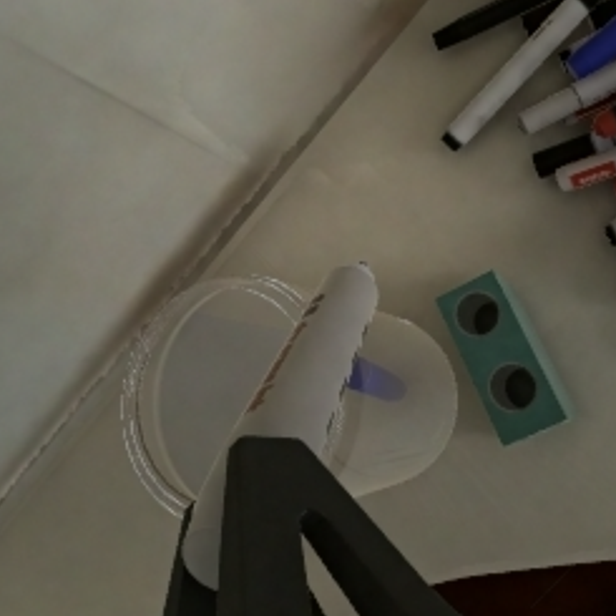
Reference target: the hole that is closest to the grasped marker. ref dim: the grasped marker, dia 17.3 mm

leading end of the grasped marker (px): (363, 264)
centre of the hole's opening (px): (477, 313)
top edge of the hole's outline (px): (476, 292)
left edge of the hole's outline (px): (456, 315)
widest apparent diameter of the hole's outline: 43 px
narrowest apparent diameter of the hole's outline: 42 px
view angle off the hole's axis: 15°

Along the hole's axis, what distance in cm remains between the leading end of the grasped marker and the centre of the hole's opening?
Hard to tell when looking along the axis: about 13.10 to 16.70 cm. A side view would settle it.
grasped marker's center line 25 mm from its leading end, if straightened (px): (330, 249)
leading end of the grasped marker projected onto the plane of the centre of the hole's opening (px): (469, 314)

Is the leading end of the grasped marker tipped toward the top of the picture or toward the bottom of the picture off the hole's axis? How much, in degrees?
up, 32°

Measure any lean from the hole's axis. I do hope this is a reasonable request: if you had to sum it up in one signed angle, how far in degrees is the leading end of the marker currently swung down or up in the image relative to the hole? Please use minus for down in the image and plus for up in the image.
+32°

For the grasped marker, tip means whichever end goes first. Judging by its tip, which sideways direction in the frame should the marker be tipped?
Right

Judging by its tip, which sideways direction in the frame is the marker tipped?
Left
